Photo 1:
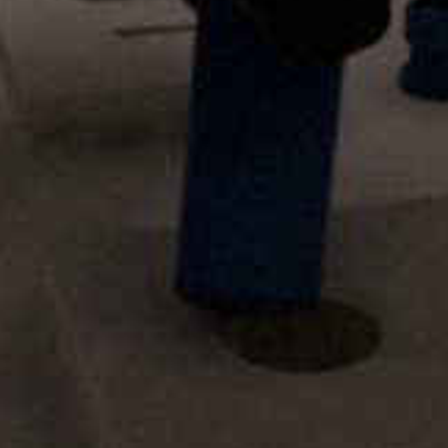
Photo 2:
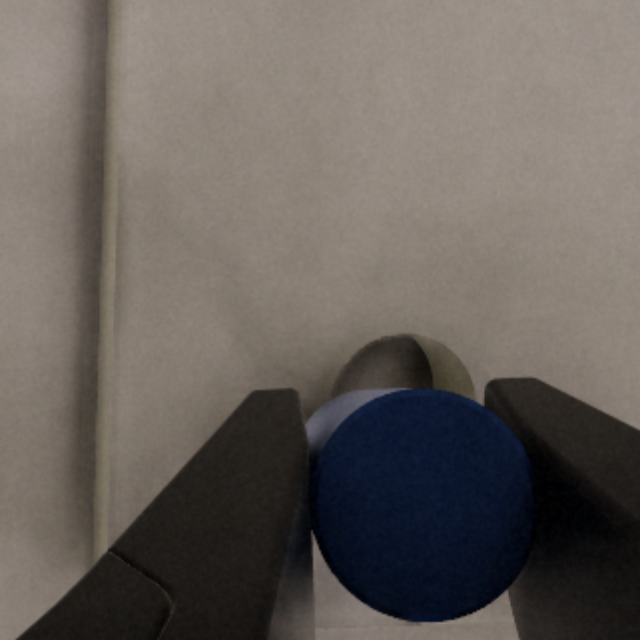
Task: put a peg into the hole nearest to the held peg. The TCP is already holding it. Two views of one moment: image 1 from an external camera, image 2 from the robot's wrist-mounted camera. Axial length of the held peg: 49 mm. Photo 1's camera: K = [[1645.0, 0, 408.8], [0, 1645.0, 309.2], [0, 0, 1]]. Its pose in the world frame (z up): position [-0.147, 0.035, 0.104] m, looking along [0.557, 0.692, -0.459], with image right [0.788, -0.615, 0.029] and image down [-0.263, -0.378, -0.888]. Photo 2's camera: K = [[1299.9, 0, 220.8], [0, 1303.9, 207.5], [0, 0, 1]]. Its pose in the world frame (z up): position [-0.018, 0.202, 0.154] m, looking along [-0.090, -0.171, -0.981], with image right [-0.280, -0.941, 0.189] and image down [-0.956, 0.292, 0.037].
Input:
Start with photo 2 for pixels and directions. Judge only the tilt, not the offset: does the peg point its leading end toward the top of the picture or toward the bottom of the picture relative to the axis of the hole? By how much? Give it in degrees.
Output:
10 degrees down
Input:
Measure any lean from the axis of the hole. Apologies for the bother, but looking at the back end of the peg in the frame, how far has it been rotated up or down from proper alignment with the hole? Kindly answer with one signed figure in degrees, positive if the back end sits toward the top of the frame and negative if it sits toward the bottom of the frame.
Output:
+10°
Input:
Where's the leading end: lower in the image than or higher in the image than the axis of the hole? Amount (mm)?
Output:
5.1 mm lower
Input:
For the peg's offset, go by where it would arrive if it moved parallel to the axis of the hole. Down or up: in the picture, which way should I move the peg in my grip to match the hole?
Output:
up
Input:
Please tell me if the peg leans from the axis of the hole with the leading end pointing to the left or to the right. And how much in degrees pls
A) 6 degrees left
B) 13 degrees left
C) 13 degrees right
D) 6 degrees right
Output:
C
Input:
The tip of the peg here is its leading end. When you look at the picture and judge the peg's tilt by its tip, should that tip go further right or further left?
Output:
The tip should go further left.
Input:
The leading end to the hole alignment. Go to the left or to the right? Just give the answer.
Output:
right
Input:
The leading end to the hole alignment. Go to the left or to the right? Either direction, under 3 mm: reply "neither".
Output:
right
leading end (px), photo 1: [246, 301]
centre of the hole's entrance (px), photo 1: [304, 333]
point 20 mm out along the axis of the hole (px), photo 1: [304, 162]
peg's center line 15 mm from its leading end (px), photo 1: [259, 165]
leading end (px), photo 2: [368, 465]
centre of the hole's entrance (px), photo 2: [403, 411]
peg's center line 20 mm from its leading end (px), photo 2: [386, 477]
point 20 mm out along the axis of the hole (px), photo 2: [473, 452]
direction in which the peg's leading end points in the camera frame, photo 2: [0.03, 0.14, 0.99]
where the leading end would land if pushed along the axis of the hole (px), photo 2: [362, 460]
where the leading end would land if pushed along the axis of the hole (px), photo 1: [246, 321]
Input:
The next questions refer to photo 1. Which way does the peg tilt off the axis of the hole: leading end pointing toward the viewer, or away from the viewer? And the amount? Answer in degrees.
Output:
15 degrees toward
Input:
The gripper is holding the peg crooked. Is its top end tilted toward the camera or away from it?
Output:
away
